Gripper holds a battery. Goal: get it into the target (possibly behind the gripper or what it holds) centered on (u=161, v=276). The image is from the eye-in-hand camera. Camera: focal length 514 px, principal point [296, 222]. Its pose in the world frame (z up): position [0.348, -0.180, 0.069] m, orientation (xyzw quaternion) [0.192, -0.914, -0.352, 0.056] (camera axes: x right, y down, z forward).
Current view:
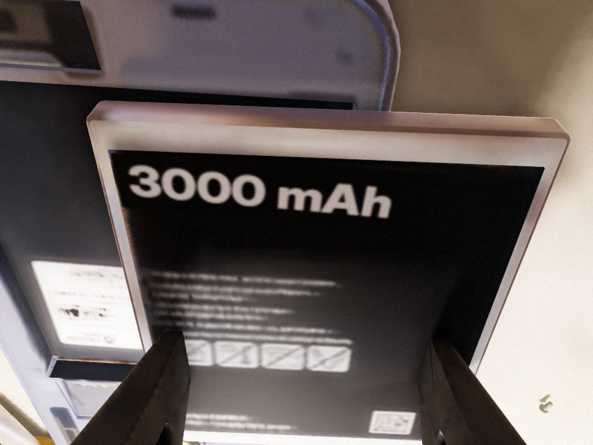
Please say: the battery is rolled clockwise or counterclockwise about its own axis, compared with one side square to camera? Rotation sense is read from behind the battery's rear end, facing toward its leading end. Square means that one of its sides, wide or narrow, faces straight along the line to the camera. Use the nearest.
clockwise
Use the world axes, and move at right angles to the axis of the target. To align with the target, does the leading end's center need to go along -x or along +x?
+x
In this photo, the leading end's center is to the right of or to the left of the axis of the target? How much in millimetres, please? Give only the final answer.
right, 29 mm
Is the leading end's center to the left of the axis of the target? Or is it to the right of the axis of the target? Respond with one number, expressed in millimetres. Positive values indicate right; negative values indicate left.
29
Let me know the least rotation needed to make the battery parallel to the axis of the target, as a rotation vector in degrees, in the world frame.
[-3, -1, 0]
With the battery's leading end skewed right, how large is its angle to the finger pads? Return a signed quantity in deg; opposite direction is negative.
0
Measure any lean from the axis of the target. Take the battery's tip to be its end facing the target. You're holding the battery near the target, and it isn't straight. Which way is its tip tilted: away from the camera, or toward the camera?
away
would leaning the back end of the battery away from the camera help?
yes
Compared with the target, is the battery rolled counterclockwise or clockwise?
counterclockwise
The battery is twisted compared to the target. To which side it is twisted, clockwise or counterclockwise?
Counterclockwise
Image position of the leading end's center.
[313, 308]
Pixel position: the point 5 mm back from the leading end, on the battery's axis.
[313, 330]
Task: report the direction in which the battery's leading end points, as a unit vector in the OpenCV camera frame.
[0.03, -0.62, 0.79]
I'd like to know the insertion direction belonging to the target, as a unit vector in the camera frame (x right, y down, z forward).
[0.03, -0.66, 0.75]
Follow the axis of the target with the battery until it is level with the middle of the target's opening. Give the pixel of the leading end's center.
[313, 280]
